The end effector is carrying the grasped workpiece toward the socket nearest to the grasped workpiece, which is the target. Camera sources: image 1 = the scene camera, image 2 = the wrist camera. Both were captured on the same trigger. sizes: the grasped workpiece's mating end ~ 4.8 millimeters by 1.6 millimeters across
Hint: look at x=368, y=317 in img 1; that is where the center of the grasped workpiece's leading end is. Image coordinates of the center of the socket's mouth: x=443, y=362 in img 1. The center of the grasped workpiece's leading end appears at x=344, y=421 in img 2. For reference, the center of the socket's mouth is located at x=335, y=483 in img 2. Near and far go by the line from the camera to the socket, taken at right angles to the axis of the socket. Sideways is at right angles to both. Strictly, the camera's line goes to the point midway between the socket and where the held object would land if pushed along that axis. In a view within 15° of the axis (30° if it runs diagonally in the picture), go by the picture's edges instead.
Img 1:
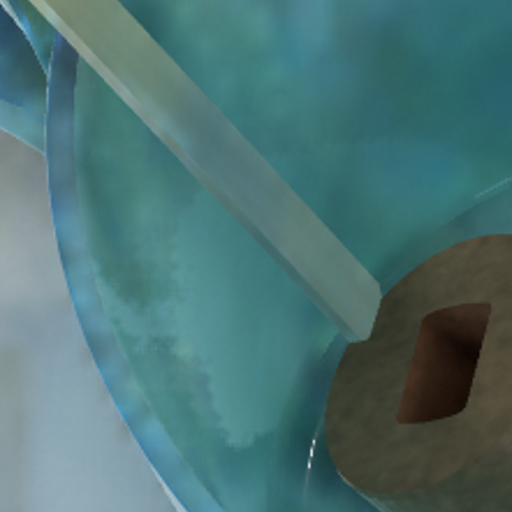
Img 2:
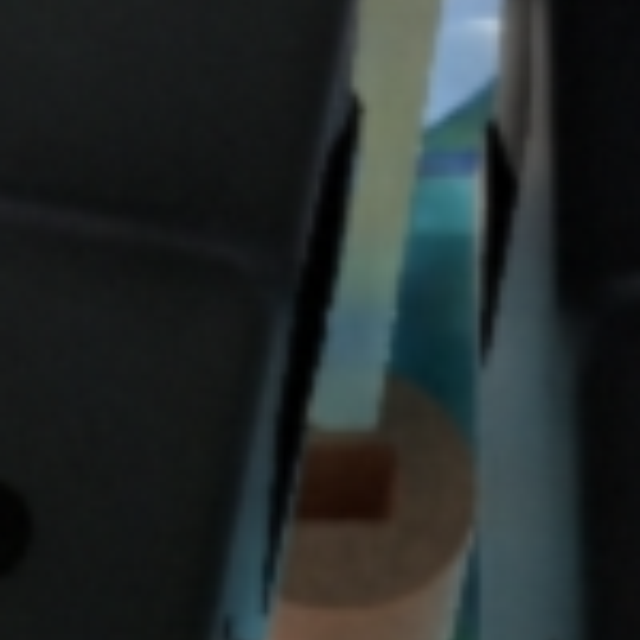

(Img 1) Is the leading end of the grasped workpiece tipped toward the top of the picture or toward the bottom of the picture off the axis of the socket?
down

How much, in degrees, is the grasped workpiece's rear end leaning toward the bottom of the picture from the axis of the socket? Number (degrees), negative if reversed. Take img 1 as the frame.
-5
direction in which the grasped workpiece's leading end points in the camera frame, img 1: [0.44, 0.52, 0.73]

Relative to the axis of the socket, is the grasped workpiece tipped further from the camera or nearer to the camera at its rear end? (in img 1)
nearer

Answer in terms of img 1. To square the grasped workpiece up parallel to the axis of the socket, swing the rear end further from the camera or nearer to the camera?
further
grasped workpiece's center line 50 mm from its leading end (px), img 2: x=383, y=143
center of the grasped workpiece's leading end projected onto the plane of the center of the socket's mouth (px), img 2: x=339, y=460
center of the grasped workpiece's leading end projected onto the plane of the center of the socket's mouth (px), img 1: x=424, y=363
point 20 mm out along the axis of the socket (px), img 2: x=352, y=350

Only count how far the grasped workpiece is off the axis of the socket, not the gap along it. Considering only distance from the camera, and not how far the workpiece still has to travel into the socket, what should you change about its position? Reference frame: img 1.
Move it closer to the camera

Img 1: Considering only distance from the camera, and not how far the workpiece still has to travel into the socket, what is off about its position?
It is too far from the camera
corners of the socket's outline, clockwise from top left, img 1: x=424, y=313, x=494, y=296, x=464, y=413, x=393, y=429

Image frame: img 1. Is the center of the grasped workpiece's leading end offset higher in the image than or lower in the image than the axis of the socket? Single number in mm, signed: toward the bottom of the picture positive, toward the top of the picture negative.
0.9

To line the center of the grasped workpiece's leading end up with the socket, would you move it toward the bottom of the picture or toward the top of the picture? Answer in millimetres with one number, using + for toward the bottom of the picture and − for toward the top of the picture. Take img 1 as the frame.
-0.9
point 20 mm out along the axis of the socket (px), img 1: x=260, y=208
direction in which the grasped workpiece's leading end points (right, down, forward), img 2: [-0.01, 0.39, 0.92]
